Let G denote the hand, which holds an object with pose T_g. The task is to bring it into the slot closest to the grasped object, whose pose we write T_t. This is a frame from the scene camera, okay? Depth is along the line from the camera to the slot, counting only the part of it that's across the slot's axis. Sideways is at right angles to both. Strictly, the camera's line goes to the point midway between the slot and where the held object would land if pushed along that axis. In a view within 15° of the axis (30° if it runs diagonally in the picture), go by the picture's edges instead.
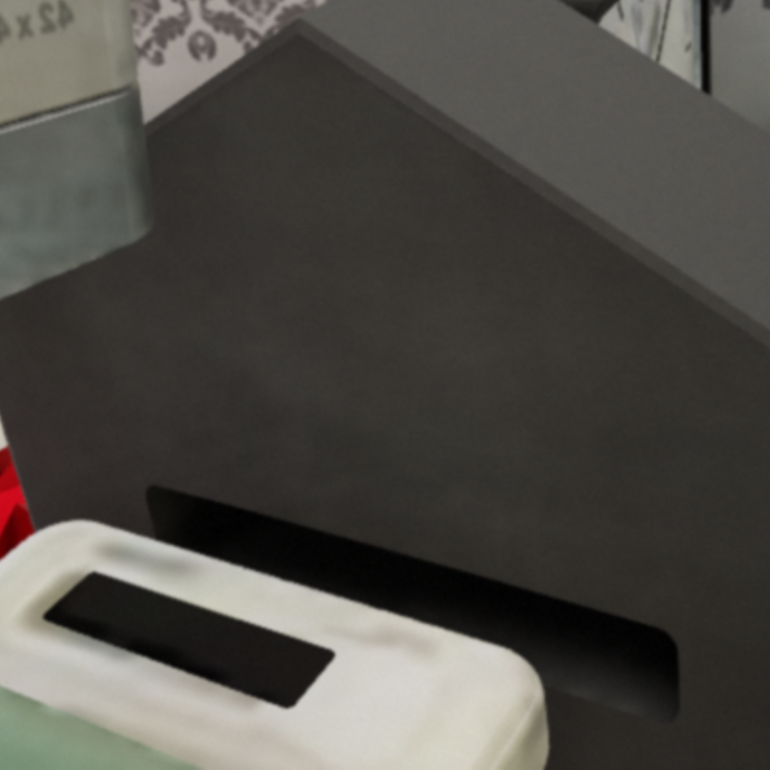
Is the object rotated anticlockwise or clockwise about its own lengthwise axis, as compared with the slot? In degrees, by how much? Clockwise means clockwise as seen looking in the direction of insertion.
anticlockwise, 1 degree
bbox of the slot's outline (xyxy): [141, 480, 680, 729]
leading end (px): (290, 607)
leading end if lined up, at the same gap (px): (335, 657)
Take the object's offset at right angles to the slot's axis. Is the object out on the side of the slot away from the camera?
No
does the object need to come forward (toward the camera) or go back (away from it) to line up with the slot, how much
back, 1.7 mm
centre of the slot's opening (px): (386, 593)
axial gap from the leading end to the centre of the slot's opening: 13.2 mm
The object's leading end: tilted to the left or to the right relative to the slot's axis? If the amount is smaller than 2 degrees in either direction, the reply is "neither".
neither
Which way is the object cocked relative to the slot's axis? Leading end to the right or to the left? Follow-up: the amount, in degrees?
right, 1 degree
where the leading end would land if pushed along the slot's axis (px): (343, 545)
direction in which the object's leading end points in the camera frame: [0.52, -0.46, 0.72]
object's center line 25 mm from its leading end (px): (169, 740)
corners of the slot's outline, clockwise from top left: (141, 480), (677, 631), (680, 729), (162, 563)
